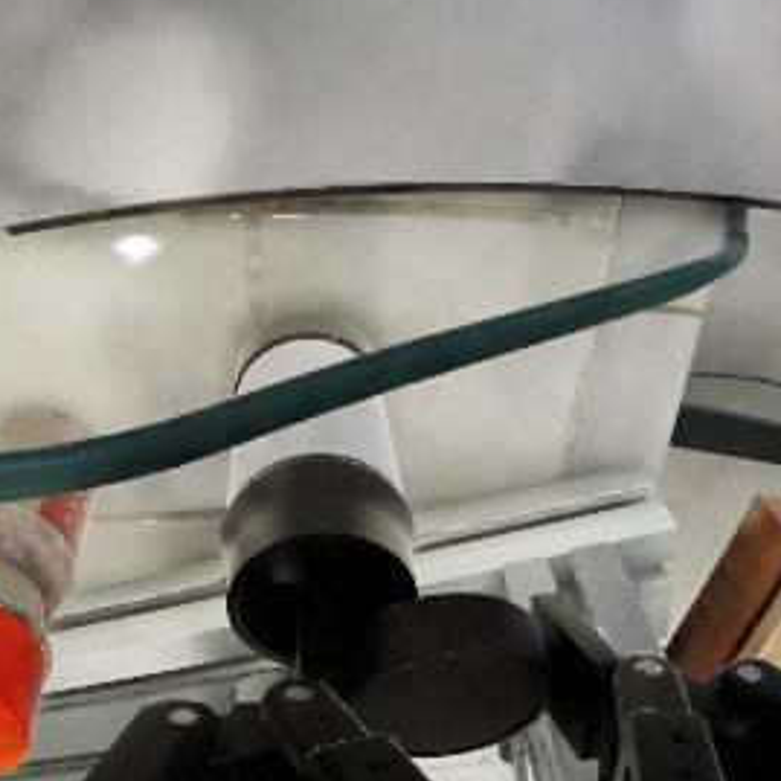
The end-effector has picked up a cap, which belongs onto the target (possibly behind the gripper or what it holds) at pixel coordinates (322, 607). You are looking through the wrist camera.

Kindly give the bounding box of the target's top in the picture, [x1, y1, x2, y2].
[226, 533, 418, 669]
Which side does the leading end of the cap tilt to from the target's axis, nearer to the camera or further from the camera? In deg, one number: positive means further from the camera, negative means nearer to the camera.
-8
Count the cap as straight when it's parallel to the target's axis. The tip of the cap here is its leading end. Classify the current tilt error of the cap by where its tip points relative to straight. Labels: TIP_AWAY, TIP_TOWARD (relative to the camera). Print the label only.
TIP_TOWARD
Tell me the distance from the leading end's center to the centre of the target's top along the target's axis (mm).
6.3 mm
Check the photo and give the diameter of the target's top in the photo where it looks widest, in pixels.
192 px
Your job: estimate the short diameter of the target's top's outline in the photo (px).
136 px
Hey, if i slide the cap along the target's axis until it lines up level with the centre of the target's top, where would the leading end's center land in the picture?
(434, 634)
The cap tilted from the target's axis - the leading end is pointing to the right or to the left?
right
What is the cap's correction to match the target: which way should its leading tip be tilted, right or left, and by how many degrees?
Left, 2 degrees
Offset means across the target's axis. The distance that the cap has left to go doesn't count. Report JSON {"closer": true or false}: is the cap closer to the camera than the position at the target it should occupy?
{"closer": false}
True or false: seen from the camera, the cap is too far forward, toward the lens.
False
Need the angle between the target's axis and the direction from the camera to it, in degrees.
45°
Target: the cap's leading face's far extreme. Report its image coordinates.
(440, 706)
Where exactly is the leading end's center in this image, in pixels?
(438, 656)
